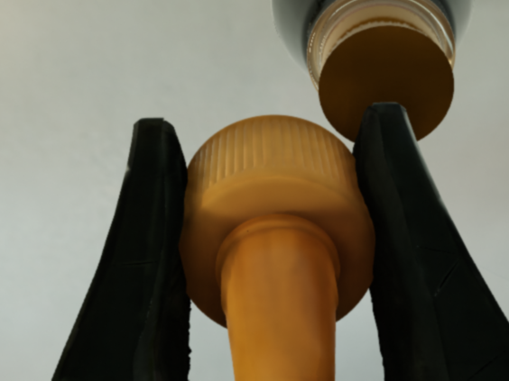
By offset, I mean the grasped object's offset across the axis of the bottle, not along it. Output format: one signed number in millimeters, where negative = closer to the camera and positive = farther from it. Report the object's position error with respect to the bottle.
11.2

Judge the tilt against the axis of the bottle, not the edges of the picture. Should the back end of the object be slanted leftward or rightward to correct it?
It should be slanted leftward.

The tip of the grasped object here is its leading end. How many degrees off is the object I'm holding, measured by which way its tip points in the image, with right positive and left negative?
-7°

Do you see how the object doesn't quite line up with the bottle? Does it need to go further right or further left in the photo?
It needs to go further right.

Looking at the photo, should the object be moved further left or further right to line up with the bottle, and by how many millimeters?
Further right, 19.7 mm
